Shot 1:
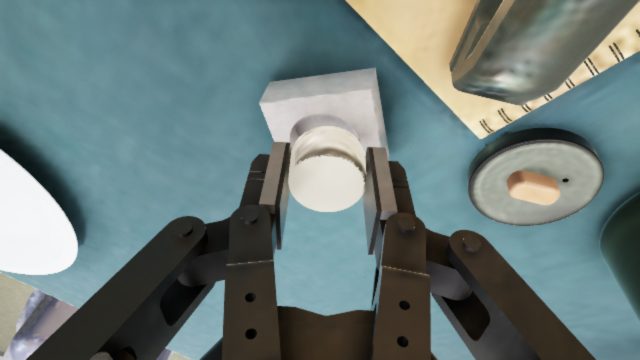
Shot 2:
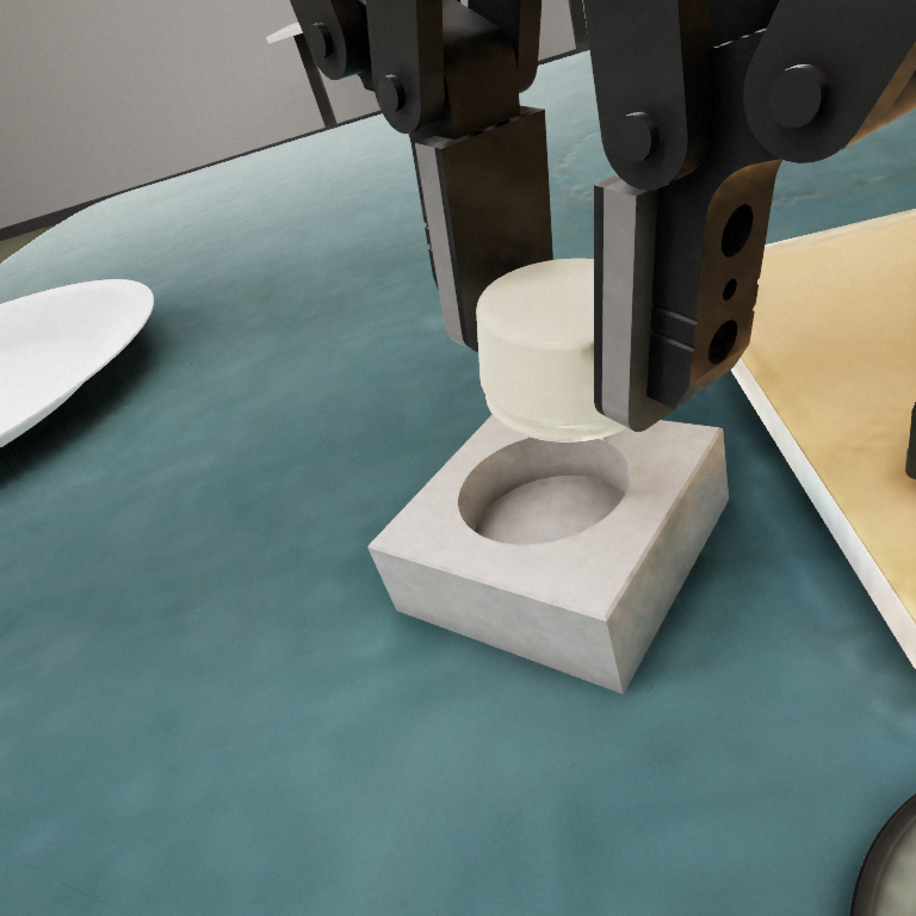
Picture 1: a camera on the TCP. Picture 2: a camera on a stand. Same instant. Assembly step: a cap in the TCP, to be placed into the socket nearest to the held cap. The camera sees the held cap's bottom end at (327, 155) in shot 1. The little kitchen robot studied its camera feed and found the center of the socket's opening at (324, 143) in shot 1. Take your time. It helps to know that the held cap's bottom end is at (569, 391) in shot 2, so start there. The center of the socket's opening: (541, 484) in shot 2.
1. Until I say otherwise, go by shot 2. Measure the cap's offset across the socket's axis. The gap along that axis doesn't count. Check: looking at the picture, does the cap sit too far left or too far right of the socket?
Too far right
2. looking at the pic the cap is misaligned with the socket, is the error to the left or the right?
to the right
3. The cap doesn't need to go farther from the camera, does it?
No, it doesn't.
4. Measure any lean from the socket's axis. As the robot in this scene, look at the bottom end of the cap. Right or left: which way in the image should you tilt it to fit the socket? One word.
right
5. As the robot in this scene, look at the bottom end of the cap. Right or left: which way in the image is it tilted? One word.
left
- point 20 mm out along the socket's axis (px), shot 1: (316, 172)
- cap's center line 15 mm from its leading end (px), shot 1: (327, 179)
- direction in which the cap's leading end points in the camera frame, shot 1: [0.02, -0.65, 0.76]
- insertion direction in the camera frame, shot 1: [0.18, -0.69, 0.71]
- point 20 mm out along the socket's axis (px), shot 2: (518, 396)
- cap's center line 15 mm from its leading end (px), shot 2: (567, 316)
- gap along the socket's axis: 17.5 mm
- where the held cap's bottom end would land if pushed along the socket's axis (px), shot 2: (585, 468)
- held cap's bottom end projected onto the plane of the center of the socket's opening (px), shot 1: (334, 130)
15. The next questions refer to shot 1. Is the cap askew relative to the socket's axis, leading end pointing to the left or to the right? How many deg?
left, 8 degrees
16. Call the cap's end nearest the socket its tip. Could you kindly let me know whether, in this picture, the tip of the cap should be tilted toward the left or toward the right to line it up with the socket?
The tip should be tilted toward the right.
